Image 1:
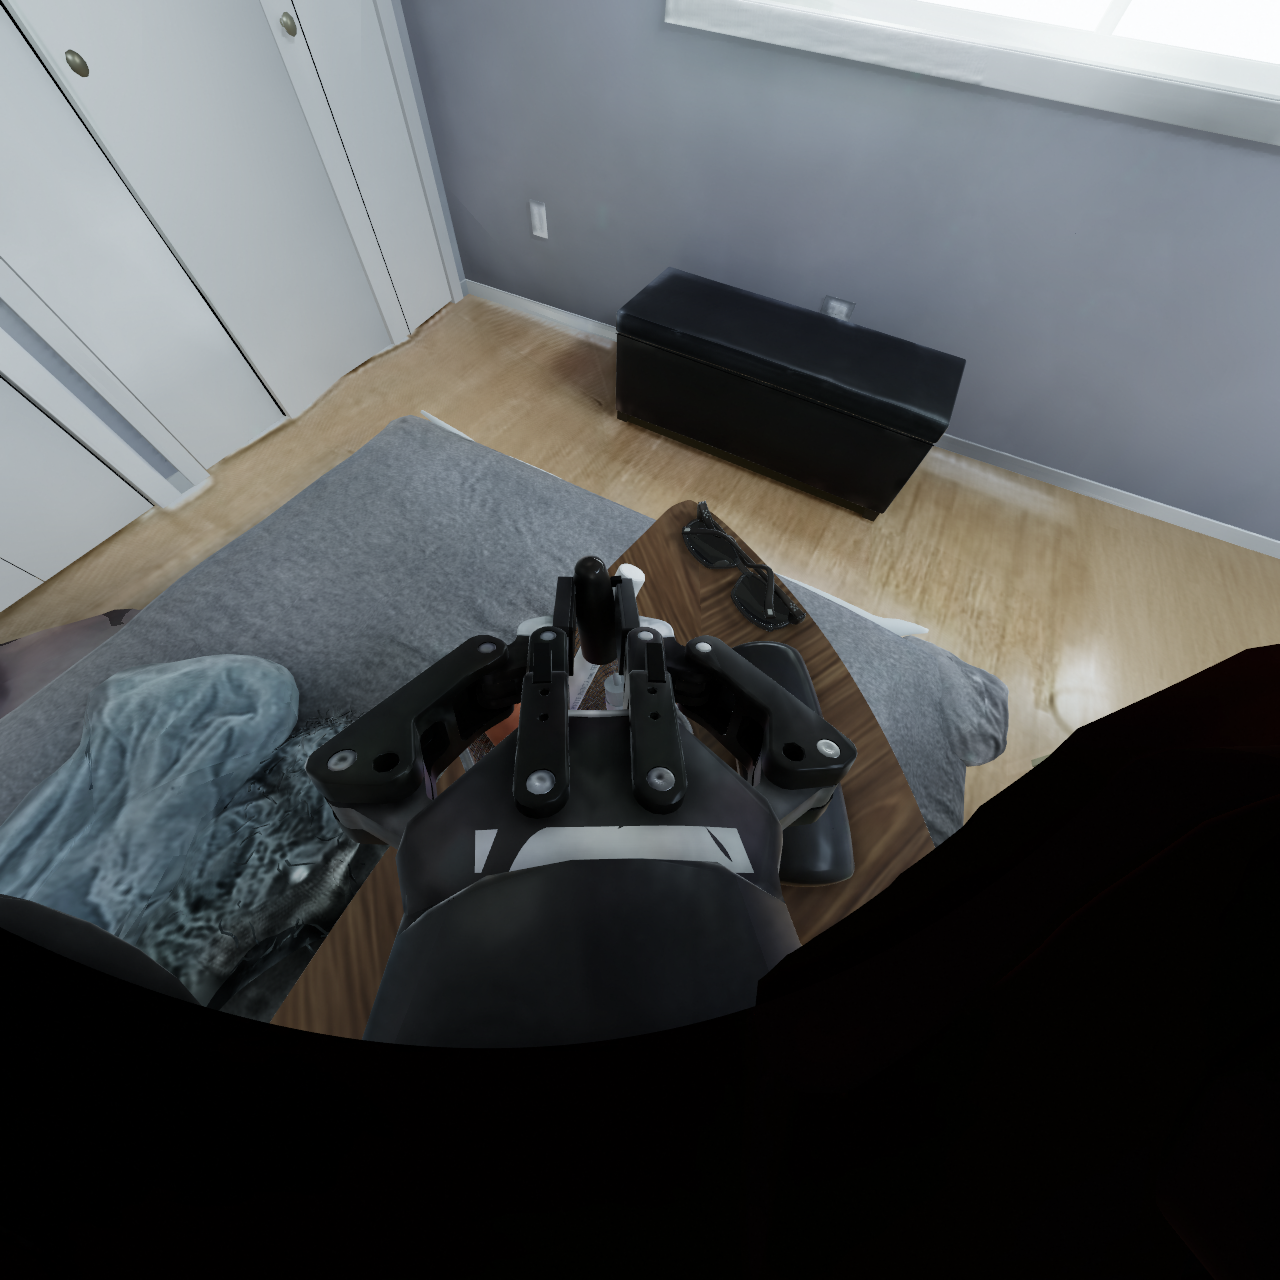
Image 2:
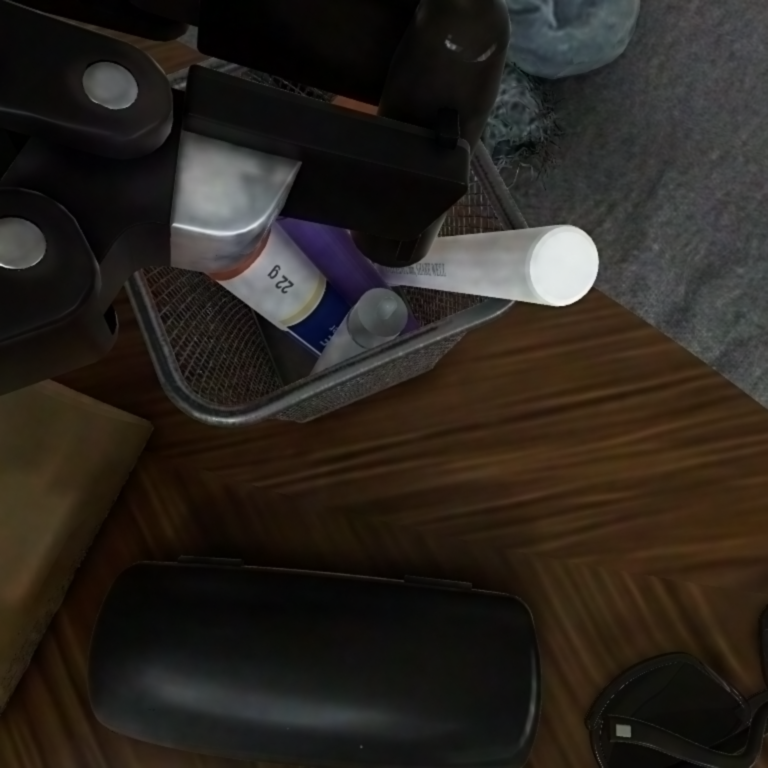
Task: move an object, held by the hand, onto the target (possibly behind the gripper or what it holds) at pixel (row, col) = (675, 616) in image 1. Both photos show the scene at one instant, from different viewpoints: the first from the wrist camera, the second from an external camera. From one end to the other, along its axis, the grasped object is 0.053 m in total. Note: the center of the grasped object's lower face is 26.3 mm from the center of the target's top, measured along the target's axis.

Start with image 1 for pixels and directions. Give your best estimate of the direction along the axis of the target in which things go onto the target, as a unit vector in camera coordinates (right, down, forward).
[-0.01, 0.50, 0.87]
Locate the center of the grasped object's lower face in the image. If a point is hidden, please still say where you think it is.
[601, 649]
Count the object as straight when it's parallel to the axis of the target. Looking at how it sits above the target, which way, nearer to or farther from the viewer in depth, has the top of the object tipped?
Away from the viewer
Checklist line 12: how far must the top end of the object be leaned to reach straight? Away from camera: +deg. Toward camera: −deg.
-11°
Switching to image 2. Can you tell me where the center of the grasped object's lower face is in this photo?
[392, 228]
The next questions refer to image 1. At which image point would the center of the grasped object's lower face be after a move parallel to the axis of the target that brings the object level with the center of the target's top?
[604, 674]
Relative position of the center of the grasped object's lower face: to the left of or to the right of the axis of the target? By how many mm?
left, 6.1 mm
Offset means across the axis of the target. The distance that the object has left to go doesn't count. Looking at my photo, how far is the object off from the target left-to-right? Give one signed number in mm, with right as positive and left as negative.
-6.1 mm
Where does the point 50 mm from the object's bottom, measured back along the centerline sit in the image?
[590, 566]
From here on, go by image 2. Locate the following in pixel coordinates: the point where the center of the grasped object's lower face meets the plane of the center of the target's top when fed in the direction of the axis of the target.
[393, 280]
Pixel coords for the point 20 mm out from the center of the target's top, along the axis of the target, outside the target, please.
[386, 268]
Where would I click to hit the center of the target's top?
[388, 302]
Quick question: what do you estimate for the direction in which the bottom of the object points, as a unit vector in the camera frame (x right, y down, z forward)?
[-0.17, 0.24, 0.96]
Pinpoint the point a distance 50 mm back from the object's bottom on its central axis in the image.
[465, 19]
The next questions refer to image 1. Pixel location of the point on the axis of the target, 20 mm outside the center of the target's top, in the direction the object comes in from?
[615, 657]
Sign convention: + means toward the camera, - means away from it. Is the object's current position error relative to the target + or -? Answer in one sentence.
The error is -.
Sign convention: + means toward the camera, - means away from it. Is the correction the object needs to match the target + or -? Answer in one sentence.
The correction is +.
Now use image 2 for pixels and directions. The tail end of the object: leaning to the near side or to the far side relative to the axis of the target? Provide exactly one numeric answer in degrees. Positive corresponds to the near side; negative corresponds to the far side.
0
